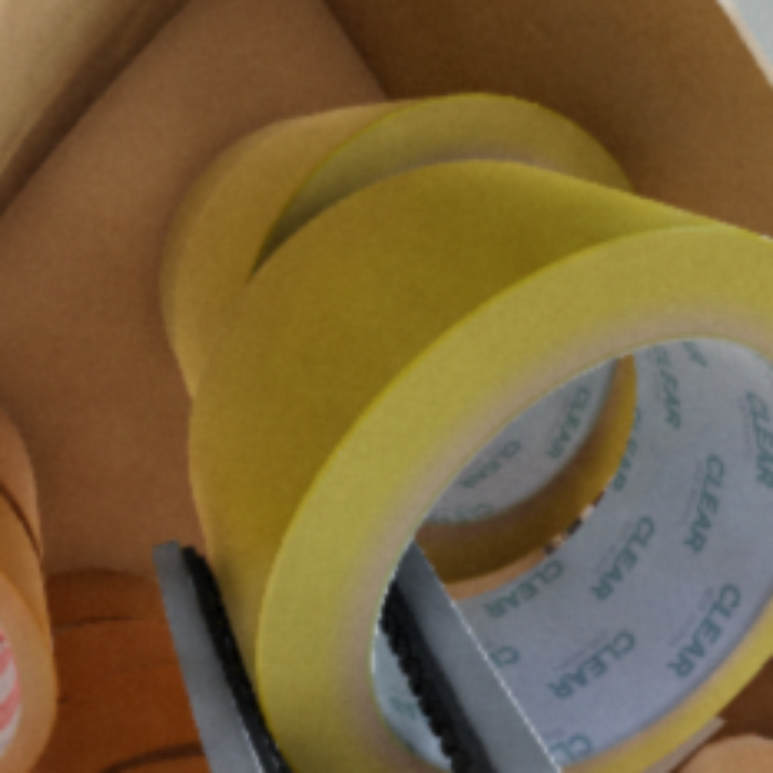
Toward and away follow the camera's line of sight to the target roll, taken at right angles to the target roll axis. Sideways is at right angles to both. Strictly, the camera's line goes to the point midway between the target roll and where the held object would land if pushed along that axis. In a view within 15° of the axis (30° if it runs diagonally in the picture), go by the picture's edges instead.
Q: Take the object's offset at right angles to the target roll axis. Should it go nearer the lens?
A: No

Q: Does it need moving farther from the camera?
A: Yes.

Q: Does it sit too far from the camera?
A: No.

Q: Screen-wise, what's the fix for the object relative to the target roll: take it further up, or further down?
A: Take it further up on the screen.

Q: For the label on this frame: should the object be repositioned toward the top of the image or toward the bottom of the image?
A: Top

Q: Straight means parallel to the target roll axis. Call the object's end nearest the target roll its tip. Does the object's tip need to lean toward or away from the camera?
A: It needs to lean toward the camera.

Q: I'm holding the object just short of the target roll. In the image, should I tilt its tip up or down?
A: Down

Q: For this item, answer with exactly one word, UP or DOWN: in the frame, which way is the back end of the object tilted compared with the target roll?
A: DOWN
